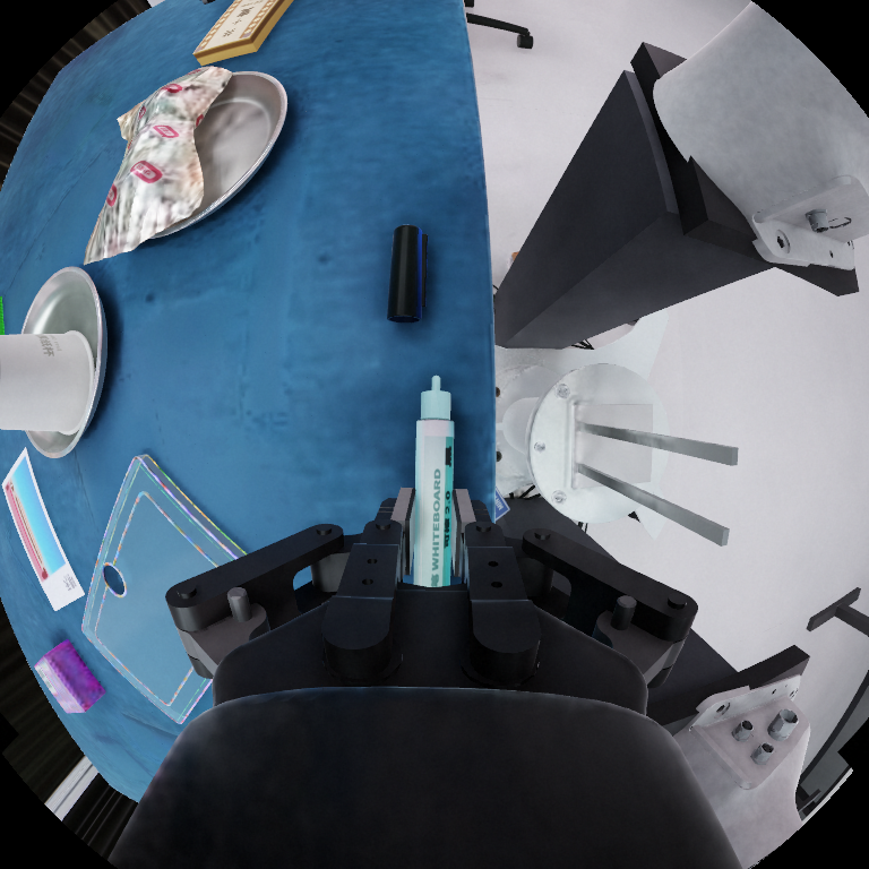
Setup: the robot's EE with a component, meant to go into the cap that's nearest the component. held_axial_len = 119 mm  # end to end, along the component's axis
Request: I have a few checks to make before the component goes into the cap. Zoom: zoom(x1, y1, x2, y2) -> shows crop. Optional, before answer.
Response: zoom(330, 240, 570, 480)
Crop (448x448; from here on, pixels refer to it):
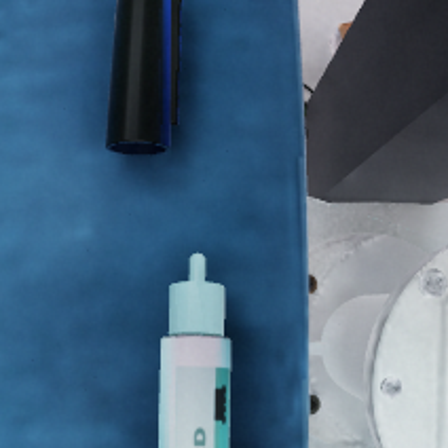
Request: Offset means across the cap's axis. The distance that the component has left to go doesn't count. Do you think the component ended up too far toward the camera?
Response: Yes
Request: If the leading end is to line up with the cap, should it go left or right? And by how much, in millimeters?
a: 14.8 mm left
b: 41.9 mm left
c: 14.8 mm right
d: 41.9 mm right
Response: a
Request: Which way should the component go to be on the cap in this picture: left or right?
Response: left
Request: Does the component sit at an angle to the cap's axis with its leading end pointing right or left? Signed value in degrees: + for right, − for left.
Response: 0
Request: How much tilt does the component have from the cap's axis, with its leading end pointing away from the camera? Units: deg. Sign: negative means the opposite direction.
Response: +9
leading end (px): (197, 253)
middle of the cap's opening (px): (138, 148)
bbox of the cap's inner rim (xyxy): [110, 142, 166, 154]
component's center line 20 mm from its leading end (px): (196, 339)
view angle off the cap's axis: 77 degrees
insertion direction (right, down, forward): [0.02, -1.00, -0.09]
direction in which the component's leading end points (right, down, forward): [0.02, -1.00, 0.06]
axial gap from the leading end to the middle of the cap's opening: 26.4 mm
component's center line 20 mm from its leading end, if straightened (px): (196, 339)
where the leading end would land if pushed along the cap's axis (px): (200, 141)
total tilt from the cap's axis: 9 degrees
